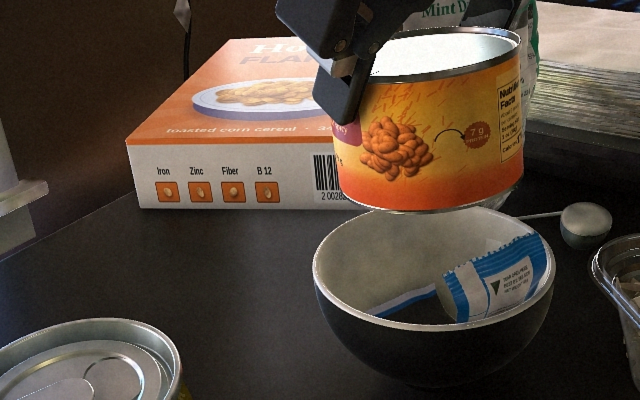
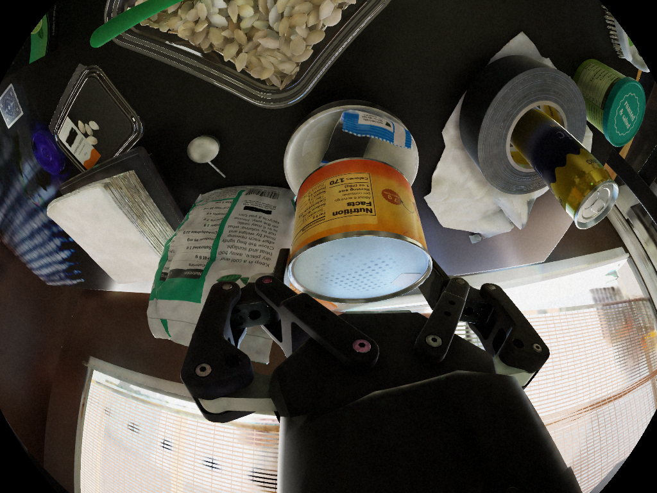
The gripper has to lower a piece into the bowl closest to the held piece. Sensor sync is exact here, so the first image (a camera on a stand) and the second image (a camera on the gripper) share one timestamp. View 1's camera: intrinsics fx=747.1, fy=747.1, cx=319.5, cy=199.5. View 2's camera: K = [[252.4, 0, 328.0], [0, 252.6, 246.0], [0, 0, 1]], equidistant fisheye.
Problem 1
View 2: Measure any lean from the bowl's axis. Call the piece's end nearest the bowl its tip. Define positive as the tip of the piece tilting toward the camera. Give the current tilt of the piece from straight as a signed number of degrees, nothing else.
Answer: 5

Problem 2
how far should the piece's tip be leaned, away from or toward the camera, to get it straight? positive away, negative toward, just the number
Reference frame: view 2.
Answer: +5°

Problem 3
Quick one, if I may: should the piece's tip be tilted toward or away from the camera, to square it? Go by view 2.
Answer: Away
